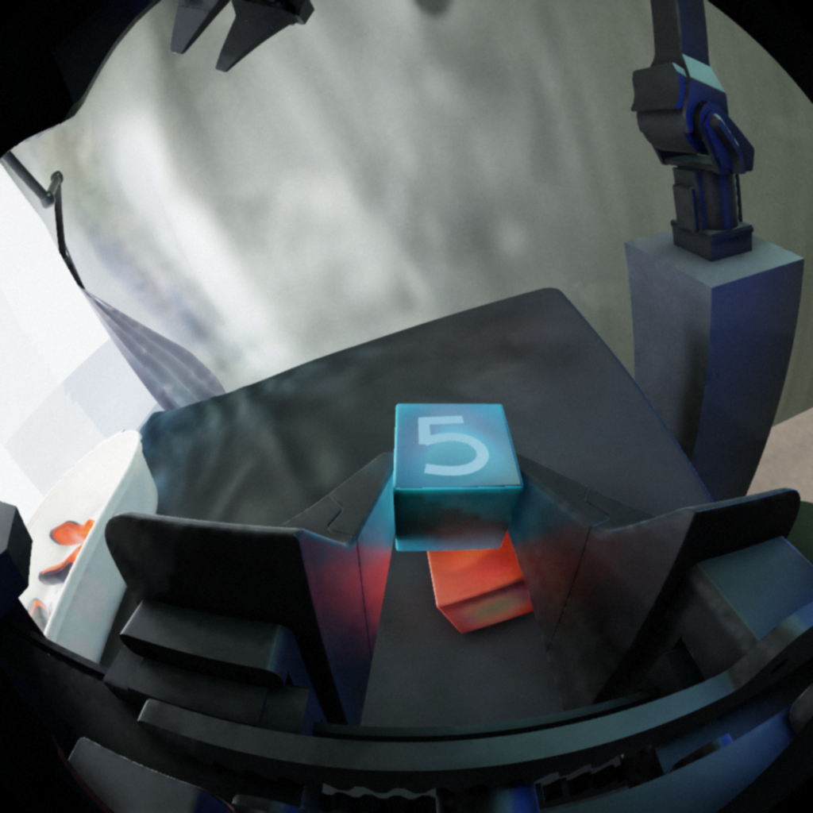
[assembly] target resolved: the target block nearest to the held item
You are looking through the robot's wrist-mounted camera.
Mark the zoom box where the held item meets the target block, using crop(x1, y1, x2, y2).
crop(360, 410, 600, 650)
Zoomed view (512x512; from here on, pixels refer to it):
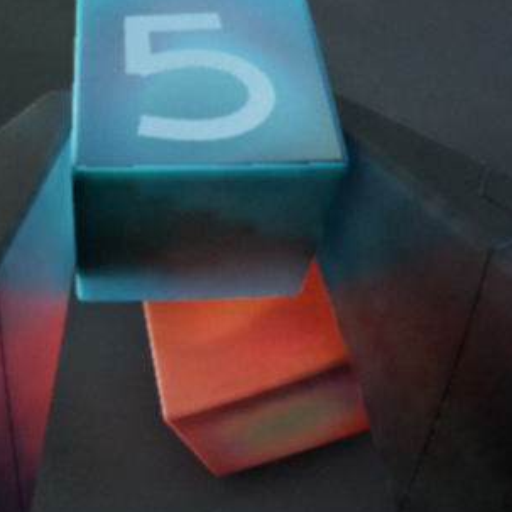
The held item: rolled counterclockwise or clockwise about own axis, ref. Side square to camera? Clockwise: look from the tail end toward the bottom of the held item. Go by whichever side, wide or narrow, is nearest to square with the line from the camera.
counterclockwise
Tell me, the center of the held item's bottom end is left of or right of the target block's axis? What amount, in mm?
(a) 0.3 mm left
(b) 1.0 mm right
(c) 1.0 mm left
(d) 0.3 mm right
c
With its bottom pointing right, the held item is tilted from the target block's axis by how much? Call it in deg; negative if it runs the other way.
-19
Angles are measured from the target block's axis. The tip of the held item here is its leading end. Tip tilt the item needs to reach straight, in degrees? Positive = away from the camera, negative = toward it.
-10°
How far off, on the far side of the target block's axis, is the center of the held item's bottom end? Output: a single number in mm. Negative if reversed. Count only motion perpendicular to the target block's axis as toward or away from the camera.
8.7
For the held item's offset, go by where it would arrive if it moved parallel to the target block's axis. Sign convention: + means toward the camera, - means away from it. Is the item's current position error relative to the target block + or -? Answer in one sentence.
The error is -.
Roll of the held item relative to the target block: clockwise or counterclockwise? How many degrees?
clockwise, 7°
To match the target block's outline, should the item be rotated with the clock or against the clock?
against
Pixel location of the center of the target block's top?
(240, 306)
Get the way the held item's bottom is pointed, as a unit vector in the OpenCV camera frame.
[0.00, 0.76, 0.65]
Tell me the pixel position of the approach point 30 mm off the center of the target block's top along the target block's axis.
(183, 192)
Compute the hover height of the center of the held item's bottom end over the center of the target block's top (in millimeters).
16.3 mm
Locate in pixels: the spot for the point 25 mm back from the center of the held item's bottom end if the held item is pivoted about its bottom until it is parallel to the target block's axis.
(124, 95)
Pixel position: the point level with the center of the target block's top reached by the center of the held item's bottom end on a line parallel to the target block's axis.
(213, 268)
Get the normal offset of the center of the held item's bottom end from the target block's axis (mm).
8.8 mm
